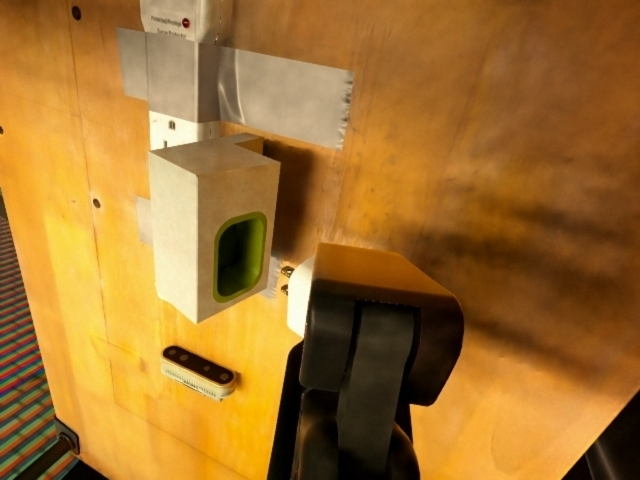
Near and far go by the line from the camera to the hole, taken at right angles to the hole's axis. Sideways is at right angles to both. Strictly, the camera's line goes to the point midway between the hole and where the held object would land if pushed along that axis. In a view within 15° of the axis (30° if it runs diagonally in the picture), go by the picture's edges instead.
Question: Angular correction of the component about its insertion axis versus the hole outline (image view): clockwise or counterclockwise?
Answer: clockwise
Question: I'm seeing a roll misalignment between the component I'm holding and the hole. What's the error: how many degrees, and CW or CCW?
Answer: 8° CCW
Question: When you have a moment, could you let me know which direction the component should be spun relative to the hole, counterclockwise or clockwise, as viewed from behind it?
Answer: Clockwise
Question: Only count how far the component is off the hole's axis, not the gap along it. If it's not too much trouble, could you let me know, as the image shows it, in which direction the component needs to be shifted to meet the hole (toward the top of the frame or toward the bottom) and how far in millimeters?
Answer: Toward the bottom of the frame, 3.1 mm
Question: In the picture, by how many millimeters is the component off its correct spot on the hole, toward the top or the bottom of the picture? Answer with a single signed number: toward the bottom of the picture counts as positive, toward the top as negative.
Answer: -3.1 mm
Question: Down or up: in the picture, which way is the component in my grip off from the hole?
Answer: up
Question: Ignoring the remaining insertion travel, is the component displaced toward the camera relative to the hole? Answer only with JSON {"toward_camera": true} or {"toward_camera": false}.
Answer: {"toward_camera": false}
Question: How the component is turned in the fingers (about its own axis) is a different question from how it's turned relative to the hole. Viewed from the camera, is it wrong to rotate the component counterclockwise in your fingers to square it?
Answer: Yes
